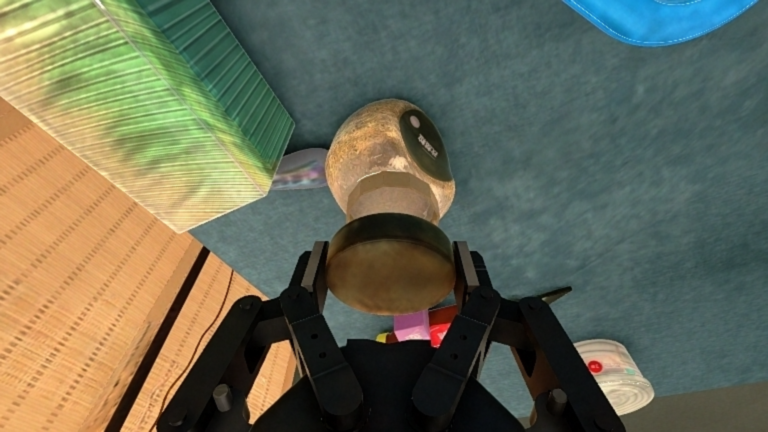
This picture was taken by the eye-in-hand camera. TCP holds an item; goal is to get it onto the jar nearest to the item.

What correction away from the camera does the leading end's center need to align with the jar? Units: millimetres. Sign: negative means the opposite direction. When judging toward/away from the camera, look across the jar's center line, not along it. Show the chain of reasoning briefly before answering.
Leading end at (390, 255), jar at (392, 222)
Gap along the axis ≈ 36.4 mm
Pushed straight on, it lands at (390, 210)
Its miss has a component of 11.8 px toward the camera
Scale that way ≈ 1.22 px/mm
Offset = 11.8 / 1.22 = 9.7 mm
Answer: 9.7
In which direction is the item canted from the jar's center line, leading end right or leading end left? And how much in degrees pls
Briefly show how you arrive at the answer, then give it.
Leading end at (390, 255)
10 mm back along its center line: (390, 270)
If it were straight, that would be at (390, 269)
The difference has a component of 0.2 px left
At about 1.95 px/mm, that's 0.2 / 1.95 = 0.1 mm
Its rear end leans asin(0.1 / 10) = 1° that way, so its leading end points right
Answer: right, 1°
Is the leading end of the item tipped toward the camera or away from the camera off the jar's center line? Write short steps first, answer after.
If it were straight, the item would be seen about 47° from end-on
It's seen about 51° from end-on
Its rear end leans 51 - 47 = 4° away from the camera, so its leading end points toward the camera
Answer: toward
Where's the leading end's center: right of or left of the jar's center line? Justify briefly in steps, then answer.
Leading end at (390, 255), jar at (392, 222)
Gap along the axis ≈ 36.4 mm
Pushed straight on, it lands at (390, 210)
Its miss has a component of 2.0 px left
Scale that way ≈ 1.63 px/mm
Offset = 2.0 / 1.63 = 1.2 mm
Answer: left
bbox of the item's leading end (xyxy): [328, 211, 452, 289]
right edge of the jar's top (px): (439, 222)
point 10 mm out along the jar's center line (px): (392, 233)
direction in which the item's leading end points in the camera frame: [0.02, -0.71, 0.71]
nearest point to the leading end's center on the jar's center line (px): (392, 267)
